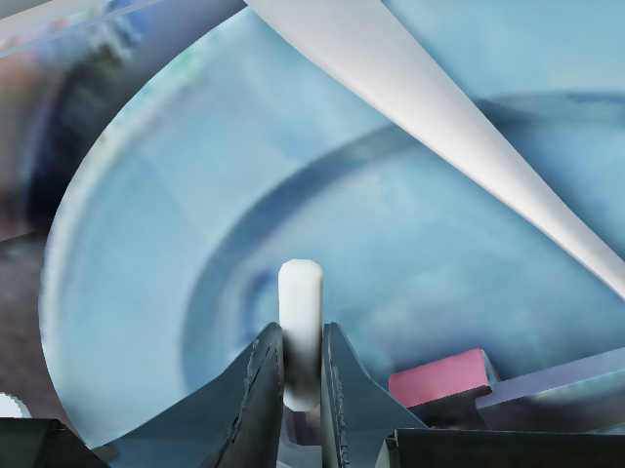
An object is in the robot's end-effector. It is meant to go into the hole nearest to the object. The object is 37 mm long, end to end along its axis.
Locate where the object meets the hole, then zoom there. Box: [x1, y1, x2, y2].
[170, 238, 400, 468]
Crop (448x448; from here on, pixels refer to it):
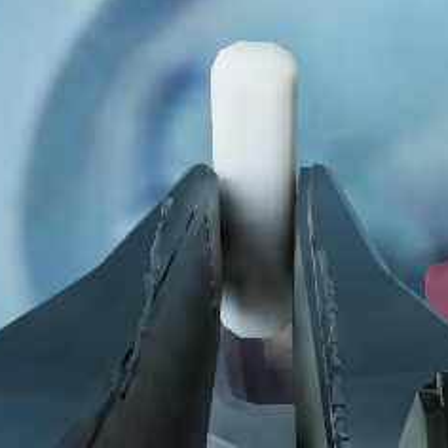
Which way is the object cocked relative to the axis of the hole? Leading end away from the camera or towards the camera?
Towards
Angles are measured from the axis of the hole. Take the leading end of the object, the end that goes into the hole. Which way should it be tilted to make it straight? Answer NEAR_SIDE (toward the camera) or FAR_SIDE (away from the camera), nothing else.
FAR_SIDE
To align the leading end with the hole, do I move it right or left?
Right
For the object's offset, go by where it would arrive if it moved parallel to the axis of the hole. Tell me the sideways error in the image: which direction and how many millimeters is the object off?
Left, 2 mm
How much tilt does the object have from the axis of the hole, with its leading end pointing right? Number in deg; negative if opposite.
-5
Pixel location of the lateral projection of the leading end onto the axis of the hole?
(278, 347)
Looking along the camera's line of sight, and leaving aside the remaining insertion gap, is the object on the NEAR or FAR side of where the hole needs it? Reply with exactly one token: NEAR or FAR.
FAR
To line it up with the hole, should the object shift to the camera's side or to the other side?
the camera's side
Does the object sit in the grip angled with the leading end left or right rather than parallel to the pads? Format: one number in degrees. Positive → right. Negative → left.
0
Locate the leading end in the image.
(257, 324)
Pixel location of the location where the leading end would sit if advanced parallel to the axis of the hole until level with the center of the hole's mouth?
(259, 340)
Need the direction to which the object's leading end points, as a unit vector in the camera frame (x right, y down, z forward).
[0.00, 0.85, 0.53]
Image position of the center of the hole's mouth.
(280, 362)
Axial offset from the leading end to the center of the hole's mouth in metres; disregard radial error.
0.003 m
